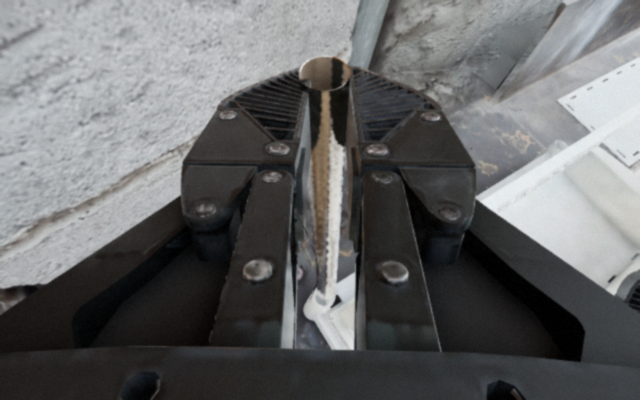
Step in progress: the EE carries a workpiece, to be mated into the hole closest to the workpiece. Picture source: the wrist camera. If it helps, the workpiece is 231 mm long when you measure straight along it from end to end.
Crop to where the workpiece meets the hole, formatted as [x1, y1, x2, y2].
[270, 240, 370, 340]
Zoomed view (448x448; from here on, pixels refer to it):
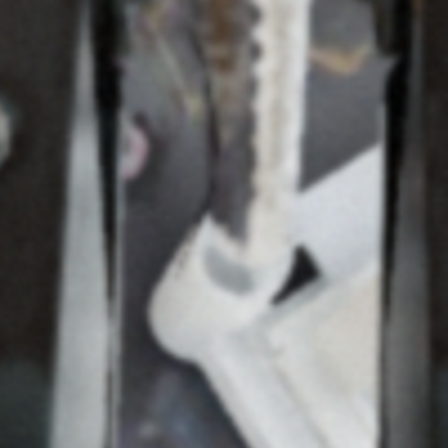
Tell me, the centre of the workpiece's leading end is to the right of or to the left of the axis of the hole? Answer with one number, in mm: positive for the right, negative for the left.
0.4
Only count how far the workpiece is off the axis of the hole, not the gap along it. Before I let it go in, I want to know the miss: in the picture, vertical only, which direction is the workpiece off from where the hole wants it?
Up
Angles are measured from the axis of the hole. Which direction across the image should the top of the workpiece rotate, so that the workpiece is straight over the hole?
Right
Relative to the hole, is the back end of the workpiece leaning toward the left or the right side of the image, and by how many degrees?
Toward the left side, 12 degrees
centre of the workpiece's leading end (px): (253, 226)
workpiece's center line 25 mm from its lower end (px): (252, 185)
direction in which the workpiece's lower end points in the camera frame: [0.02, 0.50, 0.87]
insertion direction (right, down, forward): [-0.19, 0.48, 0.86]
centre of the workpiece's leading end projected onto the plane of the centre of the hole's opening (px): (243, 239)
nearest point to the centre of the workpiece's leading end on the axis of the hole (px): (251, 238)
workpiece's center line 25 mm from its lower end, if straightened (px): (281, 187)
